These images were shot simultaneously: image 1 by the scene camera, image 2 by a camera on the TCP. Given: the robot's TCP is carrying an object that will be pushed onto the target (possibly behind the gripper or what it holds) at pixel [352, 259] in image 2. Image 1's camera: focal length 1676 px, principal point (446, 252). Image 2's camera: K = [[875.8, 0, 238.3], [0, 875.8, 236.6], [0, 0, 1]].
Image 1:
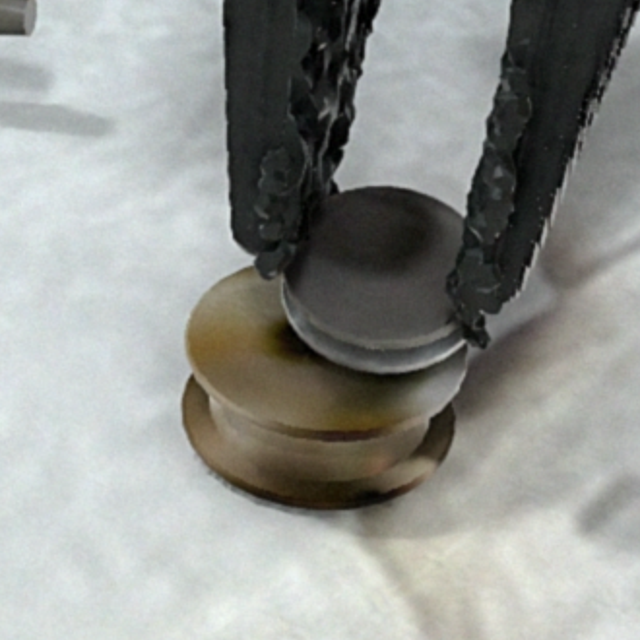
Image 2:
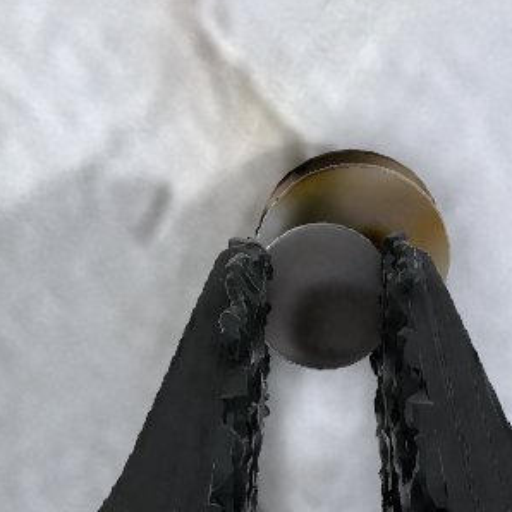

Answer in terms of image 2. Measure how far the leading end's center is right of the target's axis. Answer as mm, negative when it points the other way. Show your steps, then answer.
Leading end at (321, 293), target at (352, 259)
Gap along the axis ≈ 3.6 mm
Pushed straight on, it lands at (321, 282)
Its miss has a component of 32.9 px left
Scale that way ≈ 8.21 px/mm
Offset = 32.9 / 8.21 = 4.0 mm
Answer: -4.0
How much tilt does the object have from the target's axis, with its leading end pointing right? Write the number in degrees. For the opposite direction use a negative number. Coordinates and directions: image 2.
-1
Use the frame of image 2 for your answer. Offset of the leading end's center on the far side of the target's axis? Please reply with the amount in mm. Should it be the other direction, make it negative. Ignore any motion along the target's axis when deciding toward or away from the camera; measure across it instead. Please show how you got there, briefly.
Image 2: leading end at (321, 293), target at (352, 259)
Image 1: leading end at (383, 292), target at (327, 338)
Let g be the gap along the axis, d the offset away from image 2's camera, and s the offset to the right in image 2
s ≈ -4.0 mm
In image 2 it looks 3.6 mm out along the axis: 0.35 g + 0.94 d + 0.05 s = 3.6
In image 1 it looks 4.3 mm out along the axis: 0.78 g + 0.62 d + 0.04 s = 4.3
Solving: g = 3.6 mm, d = 2.7 mm
Answer: 2.7
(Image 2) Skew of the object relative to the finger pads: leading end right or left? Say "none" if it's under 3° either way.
none
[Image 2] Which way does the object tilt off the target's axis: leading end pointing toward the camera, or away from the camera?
Away
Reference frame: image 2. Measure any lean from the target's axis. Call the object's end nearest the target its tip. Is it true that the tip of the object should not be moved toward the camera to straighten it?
No
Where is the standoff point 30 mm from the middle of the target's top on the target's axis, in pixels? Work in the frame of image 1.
(363, 20)
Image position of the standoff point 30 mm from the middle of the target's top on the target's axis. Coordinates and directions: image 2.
(367, 375)
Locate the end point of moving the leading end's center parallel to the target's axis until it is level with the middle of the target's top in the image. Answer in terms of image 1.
(378, 325)
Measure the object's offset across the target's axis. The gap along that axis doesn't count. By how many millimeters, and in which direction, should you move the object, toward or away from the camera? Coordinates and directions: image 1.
2.5 mm toward the camera
